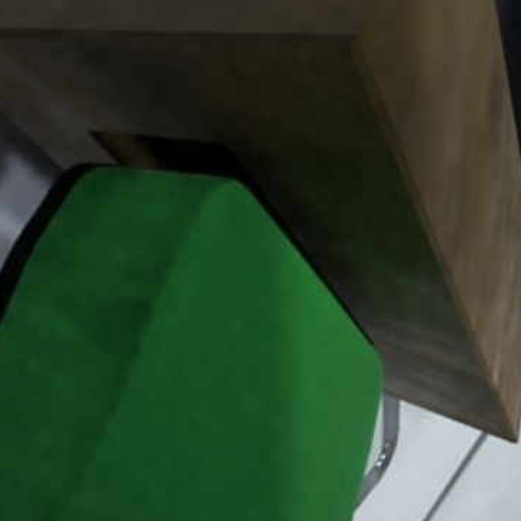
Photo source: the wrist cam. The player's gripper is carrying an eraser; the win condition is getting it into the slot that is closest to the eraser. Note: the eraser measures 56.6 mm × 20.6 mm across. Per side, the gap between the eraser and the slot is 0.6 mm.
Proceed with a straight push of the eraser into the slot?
No. Move the eraser 1.6 mm left and 7.7 mm away from the camera. Then slide it straight in.
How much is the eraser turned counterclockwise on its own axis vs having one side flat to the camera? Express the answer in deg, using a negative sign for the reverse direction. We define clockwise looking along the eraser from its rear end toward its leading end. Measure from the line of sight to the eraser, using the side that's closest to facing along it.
31
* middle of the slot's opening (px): (248, 251)
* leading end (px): (254, 267)
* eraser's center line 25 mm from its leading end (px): (169, 494)
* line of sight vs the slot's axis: 74°
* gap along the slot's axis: 3.6 mm
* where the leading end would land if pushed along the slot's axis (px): (265, 240)
